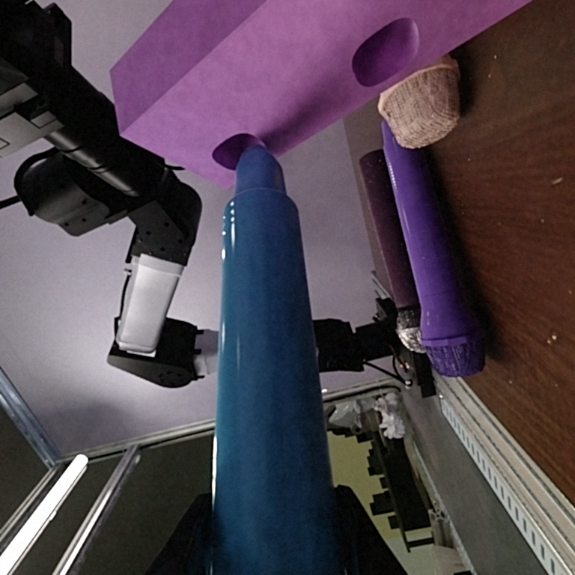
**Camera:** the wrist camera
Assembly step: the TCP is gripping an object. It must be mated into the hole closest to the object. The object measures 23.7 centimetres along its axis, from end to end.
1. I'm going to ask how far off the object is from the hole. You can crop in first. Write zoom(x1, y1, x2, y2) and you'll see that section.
zoom(150, 60, 400, 310)
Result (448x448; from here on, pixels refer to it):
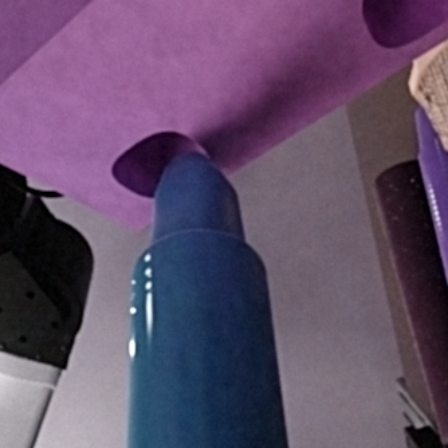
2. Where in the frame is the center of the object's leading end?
(196,177)
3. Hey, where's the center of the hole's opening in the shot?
(161,167)
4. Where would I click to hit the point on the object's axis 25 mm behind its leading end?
(199,245)
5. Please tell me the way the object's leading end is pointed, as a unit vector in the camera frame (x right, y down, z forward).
[-0.07, -0.88, 0.47]
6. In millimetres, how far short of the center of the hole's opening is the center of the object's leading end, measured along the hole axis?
3.8 mm
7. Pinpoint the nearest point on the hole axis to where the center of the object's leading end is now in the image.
(164,179)
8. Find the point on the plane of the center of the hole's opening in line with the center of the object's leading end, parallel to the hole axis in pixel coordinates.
(192,165)
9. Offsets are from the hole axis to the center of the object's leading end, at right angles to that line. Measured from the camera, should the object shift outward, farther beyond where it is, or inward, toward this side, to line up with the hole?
Inward
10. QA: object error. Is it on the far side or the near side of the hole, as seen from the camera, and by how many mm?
Far side, 2.6 mm
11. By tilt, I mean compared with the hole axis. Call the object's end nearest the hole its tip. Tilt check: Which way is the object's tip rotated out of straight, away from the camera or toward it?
The tip is rotated 16.6° away from the camera.
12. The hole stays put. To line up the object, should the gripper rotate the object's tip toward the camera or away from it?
Rotate the tip 16.6° toward the camera.
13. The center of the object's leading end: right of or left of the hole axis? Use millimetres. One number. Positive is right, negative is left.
+8.4
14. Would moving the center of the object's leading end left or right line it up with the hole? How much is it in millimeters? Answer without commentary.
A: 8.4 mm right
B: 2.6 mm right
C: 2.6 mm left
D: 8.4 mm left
D
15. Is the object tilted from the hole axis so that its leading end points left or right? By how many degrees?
Right, 8.8°
